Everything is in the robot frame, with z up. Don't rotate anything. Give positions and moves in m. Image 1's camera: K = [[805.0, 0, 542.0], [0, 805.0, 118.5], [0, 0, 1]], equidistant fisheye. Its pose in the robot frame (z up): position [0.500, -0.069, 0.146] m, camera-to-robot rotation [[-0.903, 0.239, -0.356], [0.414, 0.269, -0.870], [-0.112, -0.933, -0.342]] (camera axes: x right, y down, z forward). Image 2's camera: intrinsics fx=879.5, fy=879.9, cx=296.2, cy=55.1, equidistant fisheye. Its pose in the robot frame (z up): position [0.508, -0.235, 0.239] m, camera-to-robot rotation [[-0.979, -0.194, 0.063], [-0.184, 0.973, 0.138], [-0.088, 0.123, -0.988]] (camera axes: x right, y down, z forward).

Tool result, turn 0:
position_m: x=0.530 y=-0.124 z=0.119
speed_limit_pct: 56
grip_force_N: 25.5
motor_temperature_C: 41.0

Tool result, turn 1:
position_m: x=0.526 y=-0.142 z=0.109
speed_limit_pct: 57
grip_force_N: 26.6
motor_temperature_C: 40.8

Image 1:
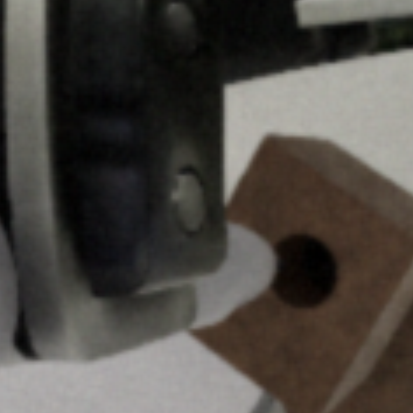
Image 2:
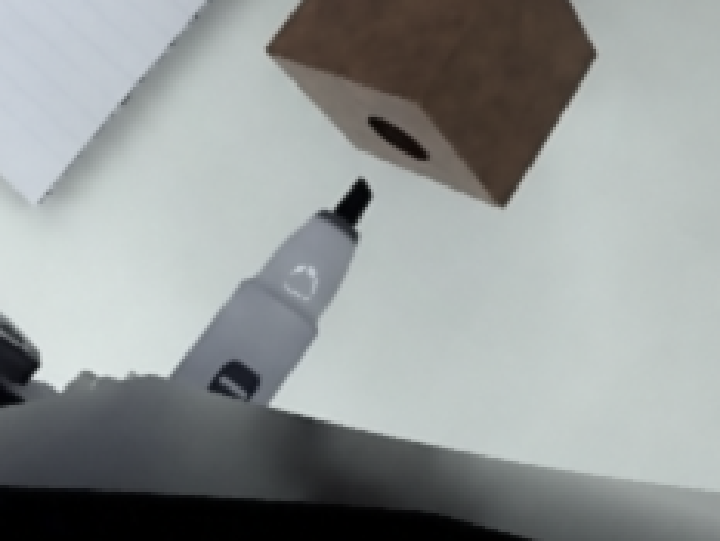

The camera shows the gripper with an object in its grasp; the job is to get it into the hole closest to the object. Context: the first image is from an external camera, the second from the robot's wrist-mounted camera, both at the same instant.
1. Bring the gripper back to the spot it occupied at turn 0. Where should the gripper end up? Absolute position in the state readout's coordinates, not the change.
x=0.530 y=-0.124 z=0.119

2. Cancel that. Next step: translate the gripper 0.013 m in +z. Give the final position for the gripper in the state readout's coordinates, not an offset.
x=0.526 y=-0.142 z=0.122
